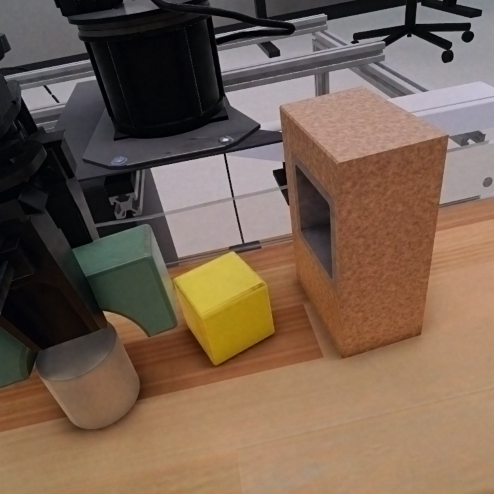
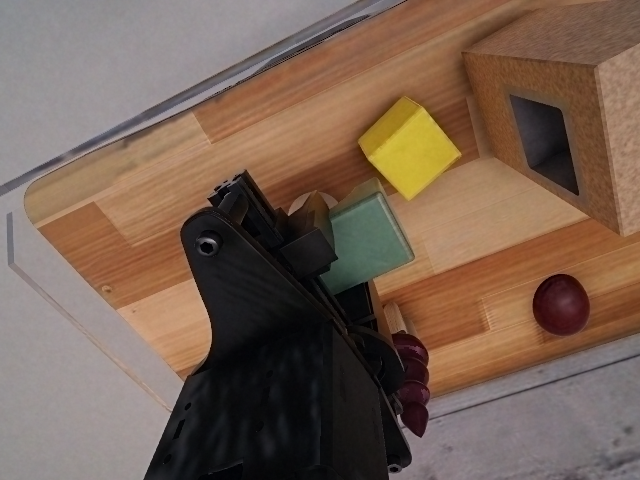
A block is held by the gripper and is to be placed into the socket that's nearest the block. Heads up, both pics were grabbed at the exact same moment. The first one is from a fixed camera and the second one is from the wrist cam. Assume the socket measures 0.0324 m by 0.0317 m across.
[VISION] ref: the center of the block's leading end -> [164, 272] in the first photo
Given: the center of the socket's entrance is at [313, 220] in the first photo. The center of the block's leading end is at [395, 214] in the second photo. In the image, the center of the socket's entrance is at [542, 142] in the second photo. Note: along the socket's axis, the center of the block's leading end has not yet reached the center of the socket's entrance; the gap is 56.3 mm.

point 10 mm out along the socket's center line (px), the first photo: [287, 227]
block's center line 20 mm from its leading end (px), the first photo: [108, 290]
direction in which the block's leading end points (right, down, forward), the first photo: [0.95, -0.31, 0.10]
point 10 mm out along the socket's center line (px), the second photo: [514, 156]
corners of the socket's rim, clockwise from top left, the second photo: [508, 93], [561, 108], [580, 197], [528, 167]
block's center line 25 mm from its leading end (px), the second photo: [339, 242]
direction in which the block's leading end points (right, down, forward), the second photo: [0.87, -0.43, -0.25]
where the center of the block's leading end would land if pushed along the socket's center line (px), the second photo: [537, 144]
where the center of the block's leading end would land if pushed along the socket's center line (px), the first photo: [315, 231]
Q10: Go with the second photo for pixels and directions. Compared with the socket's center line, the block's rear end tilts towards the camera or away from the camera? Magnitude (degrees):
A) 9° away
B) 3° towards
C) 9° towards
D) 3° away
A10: D
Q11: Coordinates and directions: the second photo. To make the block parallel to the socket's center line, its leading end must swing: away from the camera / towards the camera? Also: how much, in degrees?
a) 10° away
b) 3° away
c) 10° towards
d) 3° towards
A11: b
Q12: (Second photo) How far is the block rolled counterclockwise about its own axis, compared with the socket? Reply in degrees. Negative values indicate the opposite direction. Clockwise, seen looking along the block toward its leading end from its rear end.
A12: 11
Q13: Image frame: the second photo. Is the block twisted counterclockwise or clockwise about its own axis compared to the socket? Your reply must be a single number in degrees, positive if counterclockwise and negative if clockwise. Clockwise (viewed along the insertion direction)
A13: 11
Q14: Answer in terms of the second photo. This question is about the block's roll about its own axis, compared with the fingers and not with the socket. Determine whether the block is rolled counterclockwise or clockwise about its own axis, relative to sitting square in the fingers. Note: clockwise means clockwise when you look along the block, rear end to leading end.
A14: counterclockwise
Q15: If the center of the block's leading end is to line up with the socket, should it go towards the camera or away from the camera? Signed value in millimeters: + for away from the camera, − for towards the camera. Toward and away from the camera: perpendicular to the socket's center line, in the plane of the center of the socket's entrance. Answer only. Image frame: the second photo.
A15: -4.0
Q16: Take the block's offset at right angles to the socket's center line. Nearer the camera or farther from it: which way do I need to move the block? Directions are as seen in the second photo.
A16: Nearer the camera.
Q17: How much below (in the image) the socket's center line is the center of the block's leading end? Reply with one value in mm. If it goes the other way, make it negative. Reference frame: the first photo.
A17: 3.9
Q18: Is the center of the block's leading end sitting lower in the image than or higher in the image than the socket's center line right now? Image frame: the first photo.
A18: lower
